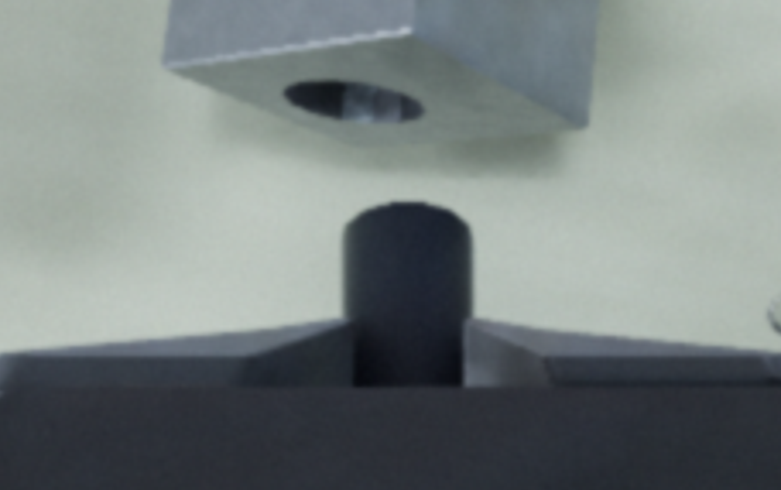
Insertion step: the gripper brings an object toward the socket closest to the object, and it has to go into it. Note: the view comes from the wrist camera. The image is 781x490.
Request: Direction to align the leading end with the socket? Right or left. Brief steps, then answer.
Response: Leading end at (407, 238), socket at (354, 103)
Gap along the axis ≈ 17.0 mm
Pushed straight in, it lands at (420, 119)
Its miss has a component of 67.3 px right
Scale that way ≈ 7.32 px/mm
Offset = 67.3 / 7.32 = 9.2 mm
Final answer: Left
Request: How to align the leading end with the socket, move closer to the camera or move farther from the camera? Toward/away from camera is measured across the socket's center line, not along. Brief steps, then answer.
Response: Leading end at (407, 238), socket at (354, 103)
Gap along the axis ≈ 17.0 mm
Pushed straight in, it lands at (420, 119)
Its miss has a component of 8.2 px farther from the camera
Scale that way ≈ 1.99 px/mm
Offset = 8.2 / 1.99 = 4.1 mm
Final answer: Closer
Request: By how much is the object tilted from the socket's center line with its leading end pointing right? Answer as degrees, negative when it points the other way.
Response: -5
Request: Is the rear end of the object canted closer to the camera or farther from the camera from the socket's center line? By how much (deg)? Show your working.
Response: If it were straight, the object would be seen about 80° from end-on
It's seen about 56° from end-on
Its rear end leans 80 - 56 = 24° closer to the camera, so its leading end points farther from the camera
Final answer: Closer, 24 deg
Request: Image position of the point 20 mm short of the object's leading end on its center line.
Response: (408, 367)
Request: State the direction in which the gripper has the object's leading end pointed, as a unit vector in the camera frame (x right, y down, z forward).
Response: [-0.05, -0.84, 0.54]
